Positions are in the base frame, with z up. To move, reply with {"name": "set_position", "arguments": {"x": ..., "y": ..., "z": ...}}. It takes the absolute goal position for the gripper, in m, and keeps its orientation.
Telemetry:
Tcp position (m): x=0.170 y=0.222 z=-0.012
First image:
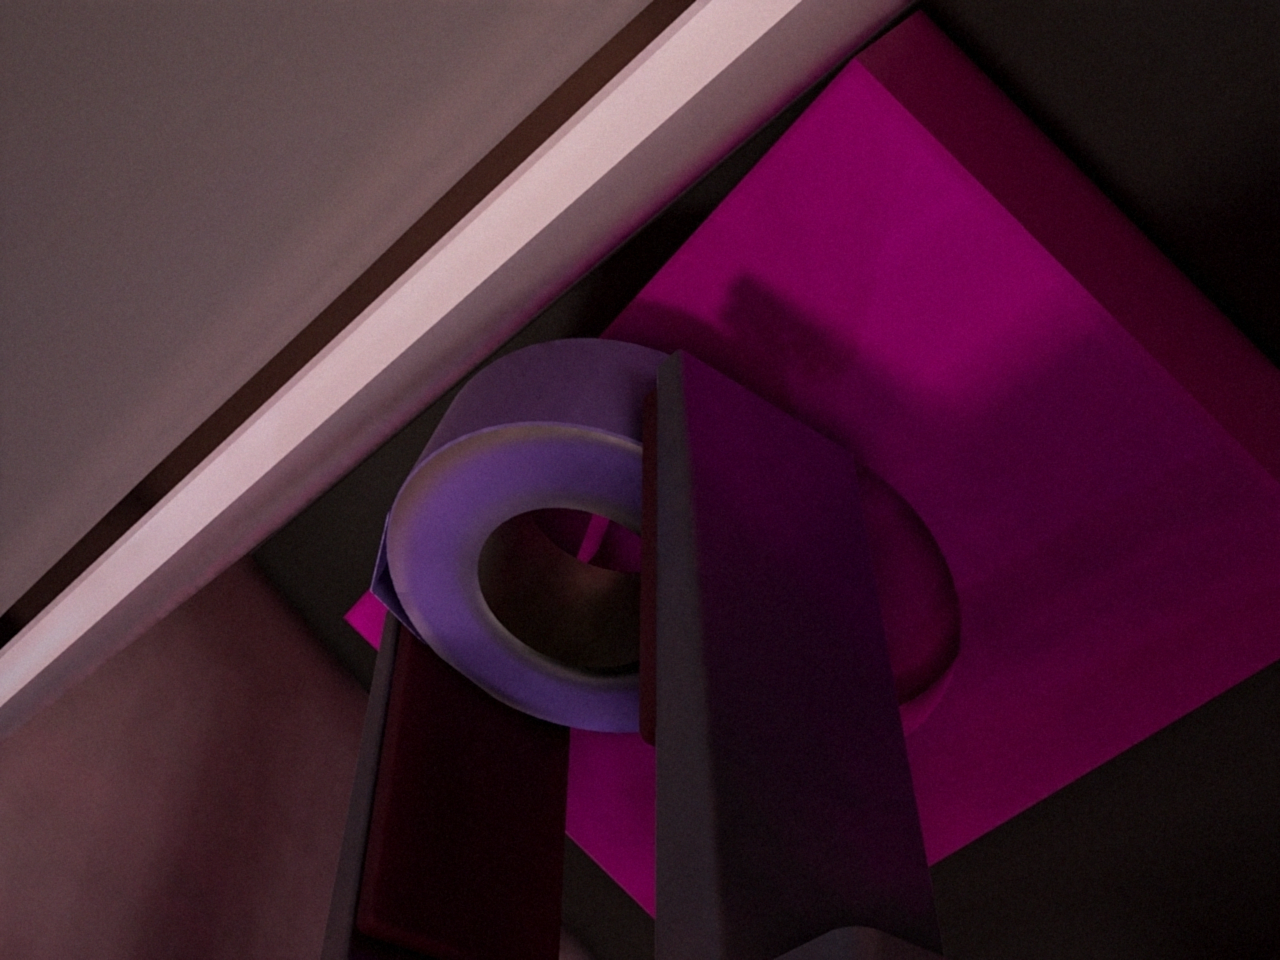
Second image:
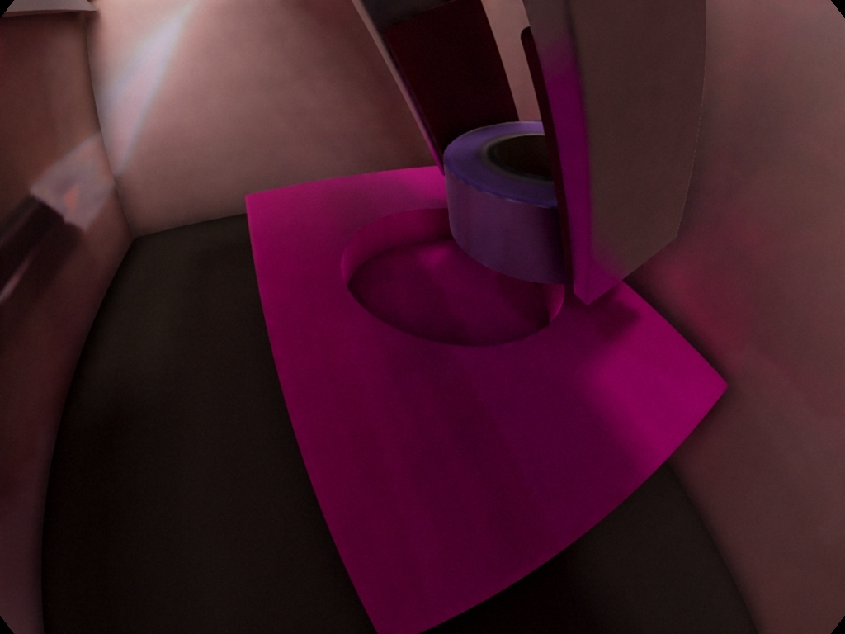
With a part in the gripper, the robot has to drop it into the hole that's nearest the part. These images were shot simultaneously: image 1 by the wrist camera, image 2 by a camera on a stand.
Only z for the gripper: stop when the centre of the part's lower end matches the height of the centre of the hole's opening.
{"name": "set_position", "arguments": {"x": 0.170, "y": 0.222, "z": -0.020}}
